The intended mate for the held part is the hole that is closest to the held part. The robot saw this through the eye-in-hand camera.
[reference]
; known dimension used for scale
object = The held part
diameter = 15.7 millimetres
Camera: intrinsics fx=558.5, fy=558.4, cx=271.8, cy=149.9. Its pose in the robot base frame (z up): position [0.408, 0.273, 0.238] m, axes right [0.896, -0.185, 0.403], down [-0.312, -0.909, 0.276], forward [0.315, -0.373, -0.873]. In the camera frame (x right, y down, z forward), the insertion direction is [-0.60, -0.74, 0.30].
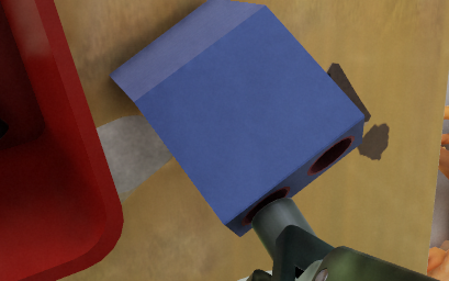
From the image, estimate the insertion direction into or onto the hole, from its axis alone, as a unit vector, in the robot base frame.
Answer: [-0.21, 0.67, -0.71]

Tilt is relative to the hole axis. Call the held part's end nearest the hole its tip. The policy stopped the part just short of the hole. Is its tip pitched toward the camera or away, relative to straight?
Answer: Its tip is pitched away from the camera.

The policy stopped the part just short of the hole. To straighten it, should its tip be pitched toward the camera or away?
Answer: Its tip should be pitched toward the camera.

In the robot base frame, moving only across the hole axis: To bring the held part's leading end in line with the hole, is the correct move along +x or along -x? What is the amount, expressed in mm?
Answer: 0.4 mm -x

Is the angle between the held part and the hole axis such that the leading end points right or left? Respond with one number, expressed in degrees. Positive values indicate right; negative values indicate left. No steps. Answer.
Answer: +5

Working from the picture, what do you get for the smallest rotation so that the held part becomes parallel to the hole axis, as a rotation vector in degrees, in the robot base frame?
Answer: [3, 5, 4]

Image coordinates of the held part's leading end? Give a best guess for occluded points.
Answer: (270, 209)

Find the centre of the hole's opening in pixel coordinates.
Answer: (266, 206)

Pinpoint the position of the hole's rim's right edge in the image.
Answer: (287, 189)

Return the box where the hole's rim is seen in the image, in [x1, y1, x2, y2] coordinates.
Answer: [244, 188, 287, 223]

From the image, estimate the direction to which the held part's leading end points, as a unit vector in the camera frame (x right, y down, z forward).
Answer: [-0.52, -0.76, 0.39]

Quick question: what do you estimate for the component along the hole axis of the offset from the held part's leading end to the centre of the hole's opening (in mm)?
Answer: 1.8

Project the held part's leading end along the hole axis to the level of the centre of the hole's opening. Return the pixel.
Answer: (266, 205)

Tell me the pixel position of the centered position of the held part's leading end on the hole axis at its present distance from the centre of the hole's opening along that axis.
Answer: (269, 210)
